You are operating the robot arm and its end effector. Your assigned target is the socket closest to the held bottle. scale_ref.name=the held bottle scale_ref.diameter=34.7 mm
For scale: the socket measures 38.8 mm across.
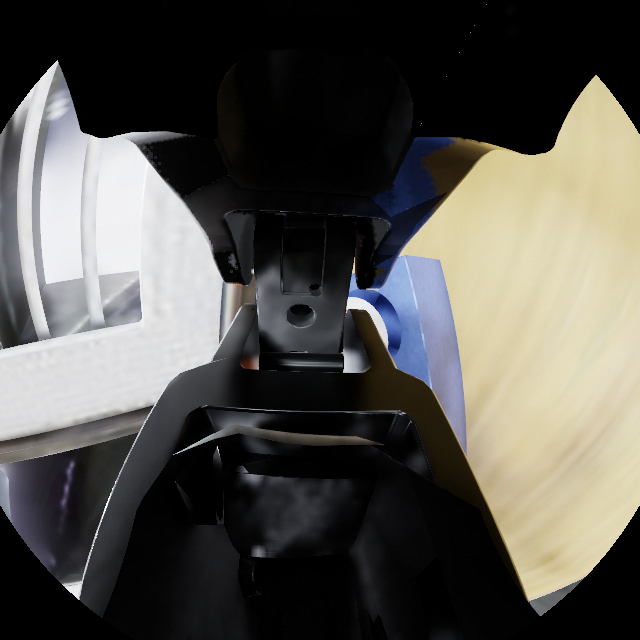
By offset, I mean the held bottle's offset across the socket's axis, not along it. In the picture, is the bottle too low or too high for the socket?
It's too low in the picture.
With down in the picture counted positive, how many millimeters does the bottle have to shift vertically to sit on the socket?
-2 mm
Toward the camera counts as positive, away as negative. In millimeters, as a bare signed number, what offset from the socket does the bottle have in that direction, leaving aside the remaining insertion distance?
2
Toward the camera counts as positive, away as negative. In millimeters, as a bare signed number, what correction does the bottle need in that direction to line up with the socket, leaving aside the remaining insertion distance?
-2
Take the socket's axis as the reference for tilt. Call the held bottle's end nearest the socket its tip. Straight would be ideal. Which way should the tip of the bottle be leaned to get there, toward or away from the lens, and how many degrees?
Away from the lens, 4.2°
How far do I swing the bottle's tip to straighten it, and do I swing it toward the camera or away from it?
4.2°, away from the camera
